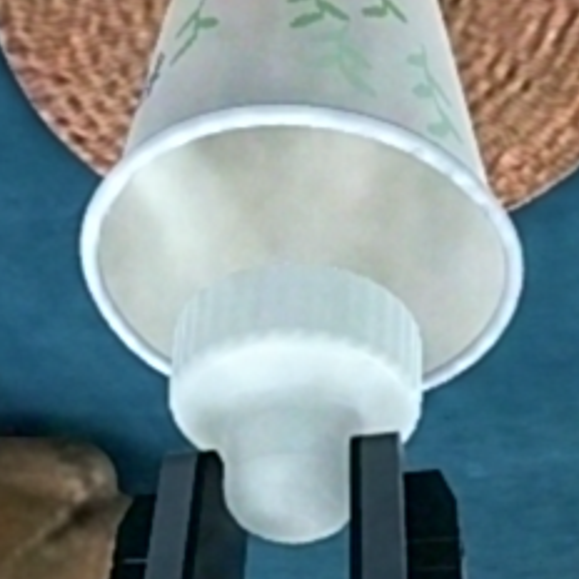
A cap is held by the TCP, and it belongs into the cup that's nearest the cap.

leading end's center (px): (297, 347)
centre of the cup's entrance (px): (306, 289)
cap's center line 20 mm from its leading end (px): (293, 454)
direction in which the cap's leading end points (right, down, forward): [0.03, -0.85, 0.52]
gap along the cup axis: 14.4 mm
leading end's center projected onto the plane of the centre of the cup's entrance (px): (298, 278)
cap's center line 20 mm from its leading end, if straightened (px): (296, 454)
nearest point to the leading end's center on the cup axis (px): (305, 358)

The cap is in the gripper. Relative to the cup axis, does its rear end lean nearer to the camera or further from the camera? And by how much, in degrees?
0.6 deg nearer

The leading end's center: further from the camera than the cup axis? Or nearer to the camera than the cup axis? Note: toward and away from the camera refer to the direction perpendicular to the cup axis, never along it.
nearer

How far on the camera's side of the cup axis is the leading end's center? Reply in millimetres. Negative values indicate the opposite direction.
2.9

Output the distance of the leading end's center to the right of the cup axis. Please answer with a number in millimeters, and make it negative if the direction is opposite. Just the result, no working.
-1.3

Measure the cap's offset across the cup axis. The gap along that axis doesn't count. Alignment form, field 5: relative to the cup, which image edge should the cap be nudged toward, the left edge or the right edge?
Right edge
